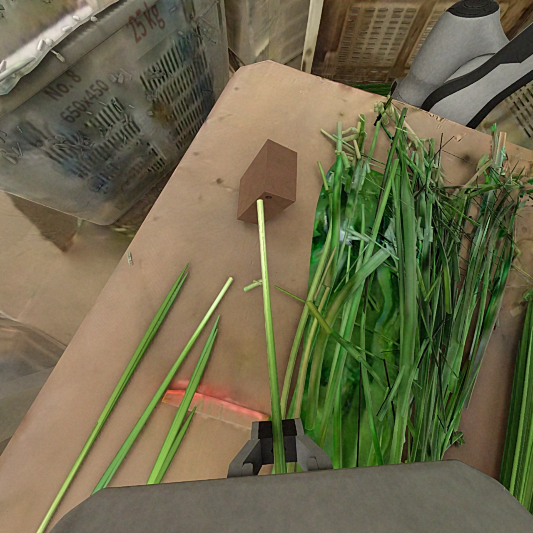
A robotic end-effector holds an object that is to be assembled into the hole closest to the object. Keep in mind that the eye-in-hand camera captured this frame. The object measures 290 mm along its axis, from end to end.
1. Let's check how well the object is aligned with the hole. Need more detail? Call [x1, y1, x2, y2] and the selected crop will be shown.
[200, 150, 300, 250]
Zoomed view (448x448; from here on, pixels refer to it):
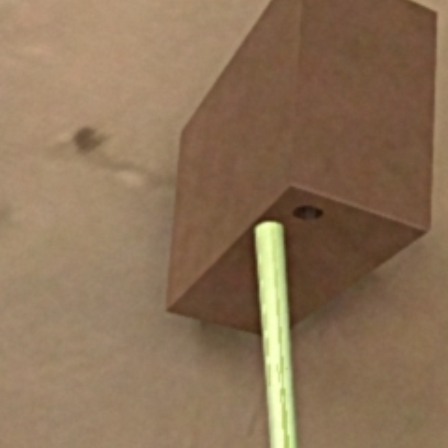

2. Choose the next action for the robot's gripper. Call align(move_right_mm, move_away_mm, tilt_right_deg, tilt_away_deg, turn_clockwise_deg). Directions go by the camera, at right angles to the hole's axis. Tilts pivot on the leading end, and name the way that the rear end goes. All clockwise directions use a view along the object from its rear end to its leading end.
align(6.9, 5.1, -8, -6, 0)
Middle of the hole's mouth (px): [307, 213]
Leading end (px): [268, 221]
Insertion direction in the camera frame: [0.06, -0.98, 0.18]
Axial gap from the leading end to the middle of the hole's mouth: 5.1 mm
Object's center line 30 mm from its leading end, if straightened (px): [257, 383]
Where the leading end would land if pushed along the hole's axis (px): [270, 195]
